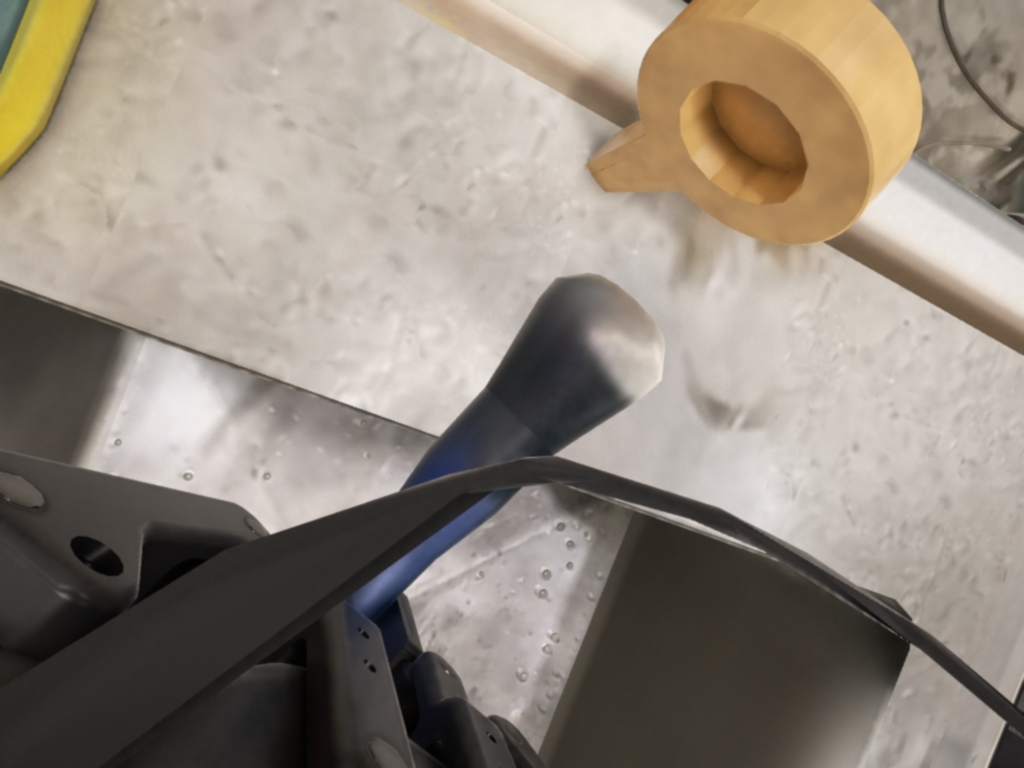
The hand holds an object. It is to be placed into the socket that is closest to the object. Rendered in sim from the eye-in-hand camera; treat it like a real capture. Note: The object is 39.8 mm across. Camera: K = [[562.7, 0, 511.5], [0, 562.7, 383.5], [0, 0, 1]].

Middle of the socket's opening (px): (738, 147)
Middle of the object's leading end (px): (623, 312)
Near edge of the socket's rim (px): (776, 104)
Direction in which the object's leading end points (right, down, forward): [0.70, -0.71, 0.06]
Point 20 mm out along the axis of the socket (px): (692, 197)
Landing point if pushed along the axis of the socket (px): (754, 170)
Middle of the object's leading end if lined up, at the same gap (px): (605, 291)

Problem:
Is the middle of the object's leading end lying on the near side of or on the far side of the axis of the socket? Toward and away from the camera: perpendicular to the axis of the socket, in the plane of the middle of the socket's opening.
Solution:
Far side

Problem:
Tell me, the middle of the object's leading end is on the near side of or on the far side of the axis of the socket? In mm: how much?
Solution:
2.8 mm to the far side

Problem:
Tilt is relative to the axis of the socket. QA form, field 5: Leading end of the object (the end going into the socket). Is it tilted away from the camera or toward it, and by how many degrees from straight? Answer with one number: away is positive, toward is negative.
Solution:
-2°

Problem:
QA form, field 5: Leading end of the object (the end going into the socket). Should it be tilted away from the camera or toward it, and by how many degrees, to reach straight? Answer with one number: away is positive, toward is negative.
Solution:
2°

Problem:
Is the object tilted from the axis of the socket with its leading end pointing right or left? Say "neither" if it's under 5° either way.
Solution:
neither

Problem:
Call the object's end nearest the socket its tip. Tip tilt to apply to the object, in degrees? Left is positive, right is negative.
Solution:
+2°

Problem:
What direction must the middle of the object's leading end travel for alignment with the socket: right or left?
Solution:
Left

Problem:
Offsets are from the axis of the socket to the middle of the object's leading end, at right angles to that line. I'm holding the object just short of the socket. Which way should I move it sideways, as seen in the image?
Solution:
Left.
